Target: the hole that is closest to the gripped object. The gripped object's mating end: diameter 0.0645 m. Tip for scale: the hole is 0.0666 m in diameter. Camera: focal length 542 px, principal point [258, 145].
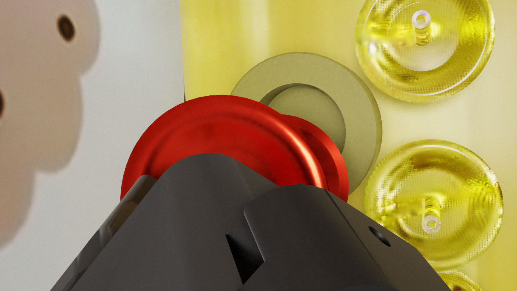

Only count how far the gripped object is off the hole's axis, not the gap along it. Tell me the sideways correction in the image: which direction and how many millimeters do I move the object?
Left, 20.0 mm

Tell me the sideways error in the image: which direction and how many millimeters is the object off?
Right, 20.0 mm

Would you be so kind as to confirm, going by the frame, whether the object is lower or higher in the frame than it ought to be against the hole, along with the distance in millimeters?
Lower, 19.0 mm

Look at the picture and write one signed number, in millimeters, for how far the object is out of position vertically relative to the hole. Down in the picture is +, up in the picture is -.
+19.0 mm
